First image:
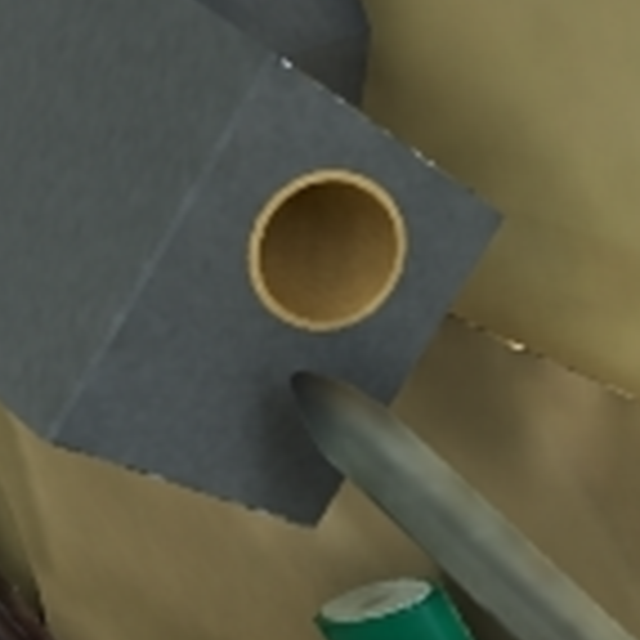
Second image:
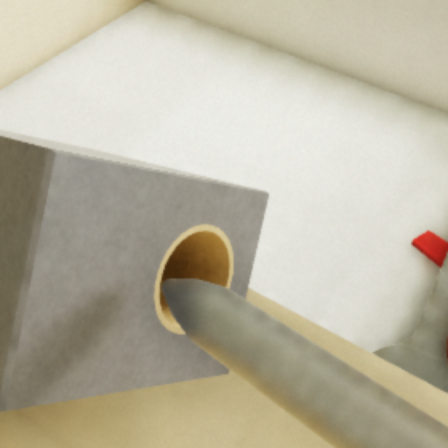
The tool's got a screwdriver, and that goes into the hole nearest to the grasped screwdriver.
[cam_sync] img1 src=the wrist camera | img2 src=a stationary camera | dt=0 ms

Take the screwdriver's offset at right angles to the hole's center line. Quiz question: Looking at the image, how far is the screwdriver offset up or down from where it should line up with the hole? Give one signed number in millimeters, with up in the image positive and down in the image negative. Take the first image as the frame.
-9.8 mm
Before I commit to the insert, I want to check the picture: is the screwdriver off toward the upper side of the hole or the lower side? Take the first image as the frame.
It's off toward the lower side in the picture.
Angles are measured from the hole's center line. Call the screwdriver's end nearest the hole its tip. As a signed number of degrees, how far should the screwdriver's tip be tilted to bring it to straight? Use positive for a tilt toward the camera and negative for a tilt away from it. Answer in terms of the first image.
-8°
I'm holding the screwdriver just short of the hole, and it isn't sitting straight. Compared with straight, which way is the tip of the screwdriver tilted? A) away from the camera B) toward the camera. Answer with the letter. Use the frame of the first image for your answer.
B
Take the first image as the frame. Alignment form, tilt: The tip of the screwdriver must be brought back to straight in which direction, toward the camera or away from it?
The tip must be brought back 8° away from the camera.
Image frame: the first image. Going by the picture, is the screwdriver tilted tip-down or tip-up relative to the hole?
tip-up
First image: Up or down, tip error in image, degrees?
Up 5°
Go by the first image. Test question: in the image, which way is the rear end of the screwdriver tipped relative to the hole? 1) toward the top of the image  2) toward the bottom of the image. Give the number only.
2
